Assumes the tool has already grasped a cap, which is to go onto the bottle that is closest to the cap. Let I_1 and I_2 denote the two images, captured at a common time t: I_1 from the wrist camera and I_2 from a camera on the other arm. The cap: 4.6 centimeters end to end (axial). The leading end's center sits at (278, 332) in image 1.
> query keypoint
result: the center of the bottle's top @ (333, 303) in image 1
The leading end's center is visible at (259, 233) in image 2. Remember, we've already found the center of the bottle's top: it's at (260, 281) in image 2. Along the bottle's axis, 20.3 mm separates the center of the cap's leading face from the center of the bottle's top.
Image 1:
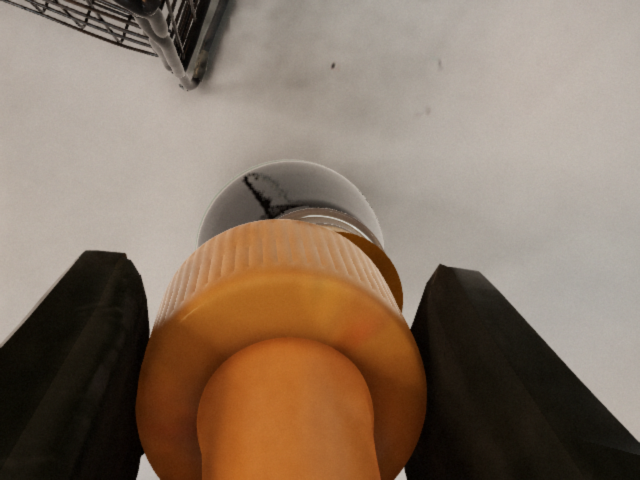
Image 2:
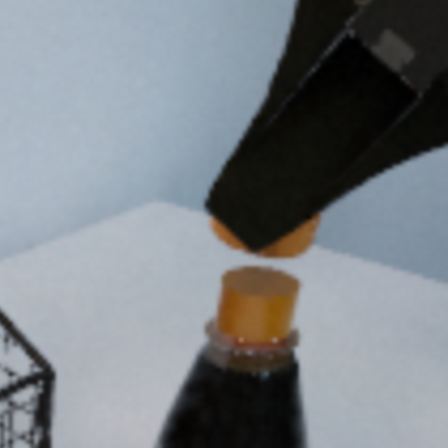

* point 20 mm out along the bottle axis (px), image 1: (359, 334)
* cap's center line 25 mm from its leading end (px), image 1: (288, 445)
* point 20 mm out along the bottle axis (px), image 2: (271, 223)
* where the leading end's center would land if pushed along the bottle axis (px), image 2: (249, 294)
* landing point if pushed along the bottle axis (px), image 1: (268, 300)

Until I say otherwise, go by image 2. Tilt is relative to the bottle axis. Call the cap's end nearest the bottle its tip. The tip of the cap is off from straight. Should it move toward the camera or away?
toward

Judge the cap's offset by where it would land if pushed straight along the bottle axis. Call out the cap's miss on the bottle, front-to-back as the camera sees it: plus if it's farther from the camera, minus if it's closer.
-10.9 mm

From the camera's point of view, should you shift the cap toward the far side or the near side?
The far side
